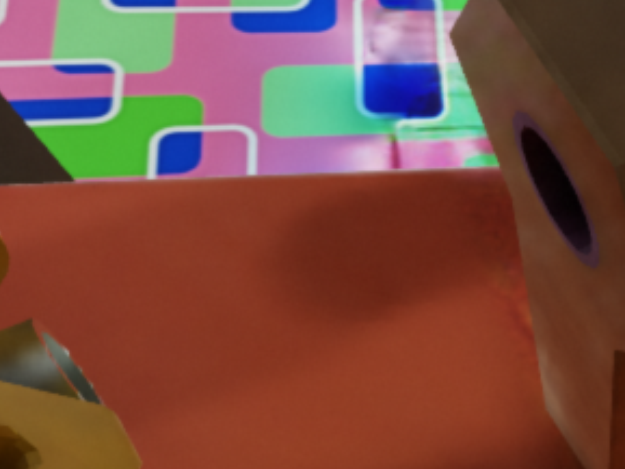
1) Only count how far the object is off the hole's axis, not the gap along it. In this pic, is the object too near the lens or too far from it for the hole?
Too far
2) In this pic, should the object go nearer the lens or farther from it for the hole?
Nearer
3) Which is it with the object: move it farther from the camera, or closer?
Move it closer to the camera, 3.0 mm.
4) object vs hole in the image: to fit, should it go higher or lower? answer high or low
low
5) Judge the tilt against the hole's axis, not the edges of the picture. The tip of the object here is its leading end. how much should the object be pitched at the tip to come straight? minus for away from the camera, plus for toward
+2°
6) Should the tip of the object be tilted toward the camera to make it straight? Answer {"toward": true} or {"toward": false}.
{"toward": true}
